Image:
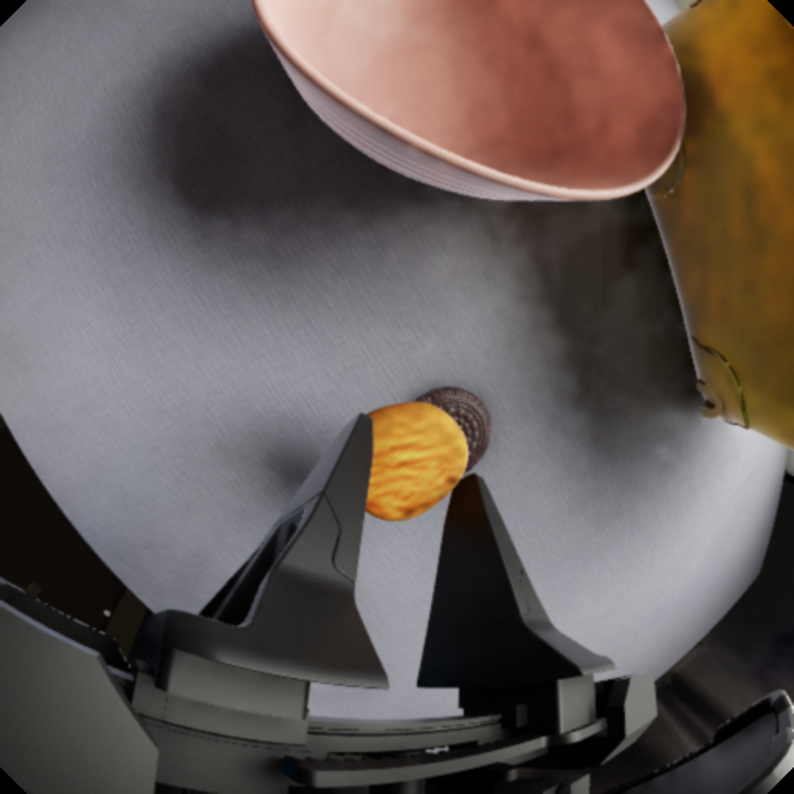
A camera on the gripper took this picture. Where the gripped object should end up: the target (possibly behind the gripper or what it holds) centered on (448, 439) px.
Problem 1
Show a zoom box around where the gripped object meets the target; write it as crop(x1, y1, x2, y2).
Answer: crop(260, 210, 580, 530)
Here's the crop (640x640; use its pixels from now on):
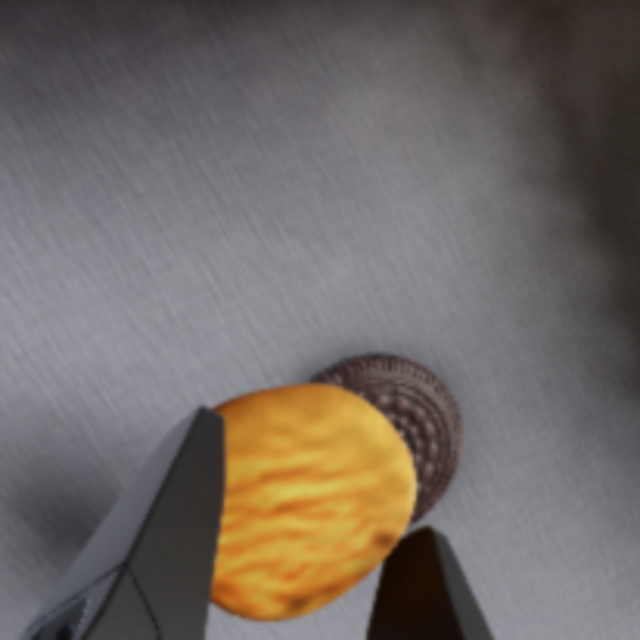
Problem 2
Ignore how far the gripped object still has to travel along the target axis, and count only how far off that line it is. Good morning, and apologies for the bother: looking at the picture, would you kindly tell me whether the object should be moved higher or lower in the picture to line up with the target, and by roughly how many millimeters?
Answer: Lower, by 6.4 mm
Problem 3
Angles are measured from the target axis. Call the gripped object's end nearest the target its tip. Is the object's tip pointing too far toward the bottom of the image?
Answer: No
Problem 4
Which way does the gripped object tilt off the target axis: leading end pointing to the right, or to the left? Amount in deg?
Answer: Left, 3 degrees
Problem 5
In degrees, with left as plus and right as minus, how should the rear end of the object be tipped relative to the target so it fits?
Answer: +3°
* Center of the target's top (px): (375, 458)
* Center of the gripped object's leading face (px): (282, 500)
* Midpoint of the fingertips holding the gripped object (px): (302, 484)
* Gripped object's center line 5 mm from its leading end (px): (290, 516)
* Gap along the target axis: 31.4 mm
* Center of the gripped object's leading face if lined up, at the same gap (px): (433, 518)
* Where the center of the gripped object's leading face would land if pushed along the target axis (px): (248, 439)
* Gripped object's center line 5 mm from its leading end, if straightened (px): (289, 512)
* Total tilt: 8 degrees
